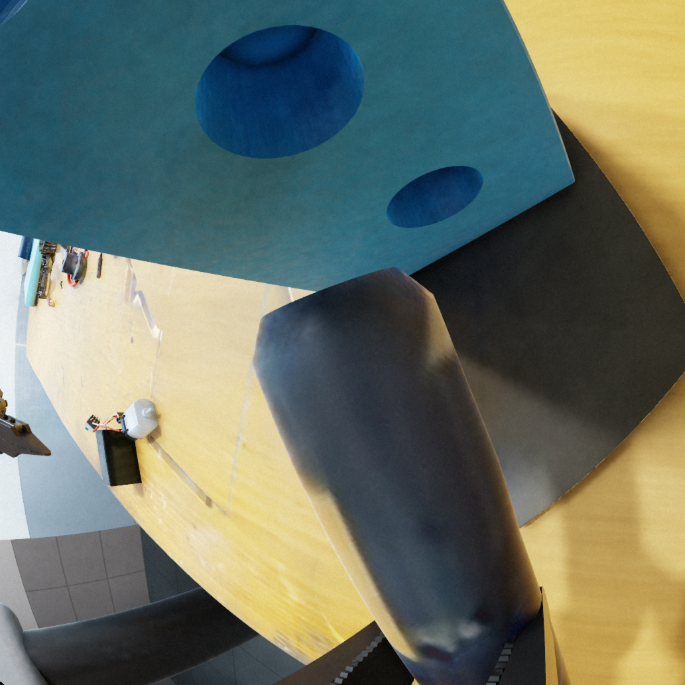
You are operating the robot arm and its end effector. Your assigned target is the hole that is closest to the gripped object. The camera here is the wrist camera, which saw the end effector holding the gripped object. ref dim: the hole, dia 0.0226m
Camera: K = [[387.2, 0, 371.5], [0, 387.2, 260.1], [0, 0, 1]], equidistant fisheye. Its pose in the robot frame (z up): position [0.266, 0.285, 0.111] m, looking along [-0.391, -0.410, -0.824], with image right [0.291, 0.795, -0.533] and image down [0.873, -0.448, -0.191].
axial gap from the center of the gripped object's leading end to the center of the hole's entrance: 25.1 mm
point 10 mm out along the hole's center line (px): (295, 155)
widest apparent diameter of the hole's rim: 173 px
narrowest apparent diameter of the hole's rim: 128 px
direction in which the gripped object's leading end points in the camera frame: [-0.36, -0.92, 0.14]
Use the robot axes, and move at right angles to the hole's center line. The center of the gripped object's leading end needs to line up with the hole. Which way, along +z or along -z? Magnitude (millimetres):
4.6 mm +z
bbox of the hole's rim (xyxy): [195, 25, 364, 158]
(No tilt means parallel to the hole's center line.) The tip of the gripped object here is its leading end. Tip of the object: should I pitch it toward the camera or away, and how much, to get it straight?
Away, 15°
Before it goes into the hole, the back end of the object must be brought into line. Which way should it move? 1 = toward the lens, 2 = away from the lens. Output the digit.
1
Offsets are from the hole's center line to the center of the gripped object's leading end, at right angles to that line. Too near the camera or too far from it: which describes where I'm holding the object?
Too far from it.
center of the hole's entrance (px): (281, 100)
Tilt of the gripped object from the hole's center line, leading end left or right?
left
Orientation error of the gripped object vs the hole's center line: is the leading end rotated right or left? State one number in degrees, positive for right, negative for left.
-5
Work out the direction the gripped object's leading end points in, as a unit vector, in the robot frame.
[-0.96, 0.07, 0.25]
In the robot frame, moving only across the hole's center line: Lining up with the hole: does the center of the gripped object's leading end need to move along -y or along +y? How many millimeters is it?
3.4 mm +y
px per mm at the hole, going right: 7.8
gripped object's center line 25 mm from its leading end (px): (411, 497)
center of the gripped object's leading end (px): (329, 294)
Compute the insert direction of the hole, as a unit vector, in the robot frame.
[-1.00, 0.00, 0.00]
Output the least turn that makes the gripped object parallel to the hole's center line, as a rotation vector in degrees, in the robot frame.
[0, -15, 4]
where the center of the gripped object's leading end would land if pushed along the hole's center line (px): (287, 130)
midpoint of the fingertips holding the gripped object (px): (482, 594)
